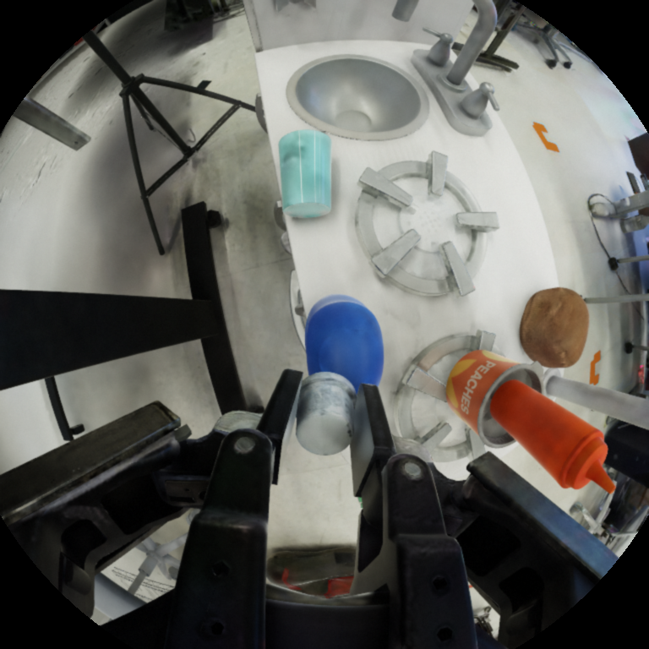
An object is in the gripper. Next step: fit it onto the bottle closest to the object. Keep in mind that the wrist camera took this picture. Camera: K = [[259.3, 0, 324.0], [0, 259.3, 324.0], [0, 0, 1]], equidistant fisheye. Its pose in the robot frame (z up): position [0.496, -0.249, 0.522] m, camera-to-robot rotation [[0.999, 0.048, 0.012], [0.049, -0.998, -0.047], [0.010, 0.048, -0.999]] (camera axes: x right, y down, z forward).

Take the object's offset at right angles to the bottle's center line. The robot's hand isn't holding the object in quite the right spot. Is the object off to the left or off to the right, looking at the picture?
It's off to the left.
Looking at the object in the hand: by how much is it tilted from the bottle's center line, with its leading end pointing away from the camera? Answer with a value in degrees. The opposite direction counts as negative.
-10
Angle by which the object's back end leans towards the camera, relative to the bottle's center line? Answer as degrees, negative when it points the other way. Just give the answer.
-10
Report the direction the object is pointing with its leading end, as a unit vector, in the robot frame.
[0.02, 0.19, -0.98]
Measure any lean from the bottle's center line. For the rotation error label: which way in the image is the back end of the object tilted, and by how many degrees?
Left, 4°
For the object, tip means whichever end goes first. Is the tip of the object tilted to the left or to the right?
The tip is tilted to the right.
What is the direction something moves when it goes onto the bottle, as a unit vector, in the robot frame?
[0.00, 0.00, -1.00]
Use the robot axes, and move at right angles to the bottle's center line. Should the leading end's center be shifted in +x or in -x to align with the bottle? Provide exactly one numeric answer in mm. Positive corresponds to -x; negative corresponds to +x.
-10.1
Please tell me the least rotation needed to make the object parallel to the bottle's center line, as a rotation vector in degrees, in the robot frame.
[-11, 1, 0]
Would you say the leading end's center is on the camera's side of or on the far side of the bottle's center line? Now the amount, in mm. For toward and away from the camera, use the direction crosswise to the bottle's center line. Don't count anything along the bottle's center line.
7.4 mm to the far side
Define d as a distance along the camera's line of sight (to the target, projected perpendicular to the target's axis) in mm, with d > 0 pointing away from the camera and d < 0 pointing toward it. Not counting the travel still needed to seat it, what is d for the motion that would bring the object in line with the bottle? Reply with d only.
-7.4
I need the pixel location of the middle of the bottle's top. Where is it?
(349, 370)
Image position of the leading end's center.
(325, 399)
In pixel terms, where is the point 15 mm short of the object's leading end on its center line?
(325, 419)
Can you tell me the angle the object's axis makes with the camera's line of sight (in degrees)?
30
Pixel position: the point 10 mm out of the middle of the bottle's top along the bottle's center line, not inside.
(351, 376)
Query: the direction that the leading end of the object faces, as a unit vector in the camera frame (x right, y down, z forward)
[0.02, -0.23, 0.97]
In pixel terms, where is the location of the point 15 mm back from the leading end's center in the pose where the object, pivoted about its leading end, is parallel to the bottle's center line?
(326, 413)
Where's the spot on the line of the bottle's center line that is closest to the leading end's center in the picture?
(351, 375)
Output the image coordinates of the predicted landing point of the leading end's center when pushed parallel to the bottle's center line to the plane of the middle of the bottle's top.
(325, 392)
